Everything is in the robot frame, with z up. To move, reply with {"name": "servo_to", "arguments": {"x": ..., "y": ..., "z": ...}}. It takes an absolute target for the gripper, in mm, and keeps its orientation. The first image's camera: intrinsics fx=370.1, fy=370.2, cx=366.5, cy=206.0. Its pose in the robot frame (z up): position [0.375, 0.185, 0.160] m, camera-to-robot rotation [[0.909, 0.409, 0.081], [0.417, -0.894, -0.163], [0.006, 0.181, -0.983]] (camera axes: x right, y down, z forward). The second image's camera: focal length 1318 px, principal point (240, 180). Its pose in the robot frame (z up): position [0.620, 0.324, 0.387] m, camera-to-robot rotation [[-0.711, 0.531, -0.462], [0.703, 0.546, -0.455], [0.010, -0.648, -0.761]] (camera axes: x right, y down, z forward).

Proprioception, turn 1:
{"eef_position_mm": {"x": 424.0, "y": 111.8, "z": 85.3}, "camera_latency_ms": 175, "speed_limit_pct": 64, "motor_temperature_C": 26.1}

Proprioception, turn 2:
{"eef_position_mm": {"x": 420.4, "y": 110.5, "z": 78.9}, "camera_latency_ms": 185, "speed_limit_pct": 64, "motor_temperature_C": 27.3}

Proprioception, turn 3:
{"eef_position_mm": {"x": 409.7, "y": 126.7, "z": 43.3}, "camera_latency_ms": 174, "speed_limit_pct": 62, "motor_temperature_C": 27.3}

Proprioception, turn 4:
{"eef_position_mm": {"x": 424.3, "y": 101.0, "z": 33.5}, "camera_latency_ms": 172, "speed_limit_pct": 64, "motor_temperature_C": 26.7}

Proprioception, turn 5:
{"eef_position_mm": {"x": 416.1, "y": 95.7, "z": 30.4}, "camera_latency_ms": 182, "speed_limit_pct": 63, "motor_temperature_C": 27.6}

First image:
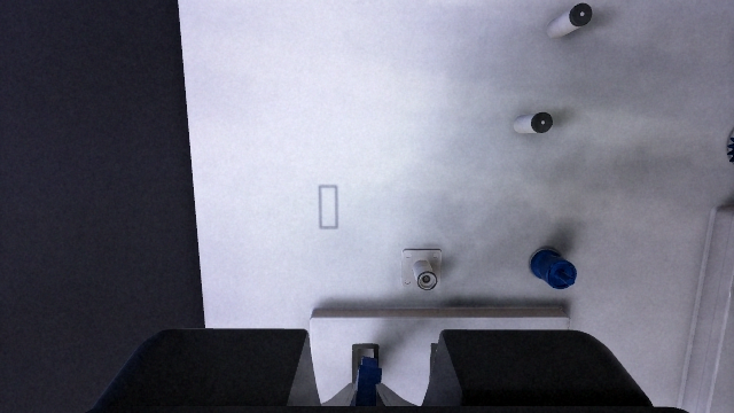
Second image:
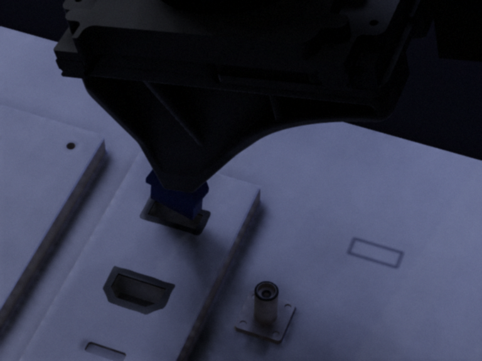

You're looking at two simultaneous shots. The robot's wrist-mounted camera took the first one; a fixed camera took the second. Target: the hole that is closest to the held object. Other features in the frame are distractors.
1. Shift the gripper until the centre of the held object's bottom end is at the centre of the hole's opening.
{"name": "servo_to", "arguments": {"x": 416.1, "y": 95.0, "z": 23.3}}
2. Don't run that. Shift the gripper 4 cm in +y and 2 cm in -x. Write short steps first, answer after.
Now at {"x": 416.1, "y": 95.7, "z": 30.4}
Move by {"x": -20.0, "y": 40.0, "z": 0.0}
x: 416.1 - 20.0 = 396.1
y: 95.7 + 40.0 = 135.7
z: 30.4 + 0.0 = 30.4
So: {"name": "servo_to", "arguments": {"x": 396.1, "y": 135.7, "z": 30.4}}
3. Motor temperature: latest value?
27.6 C
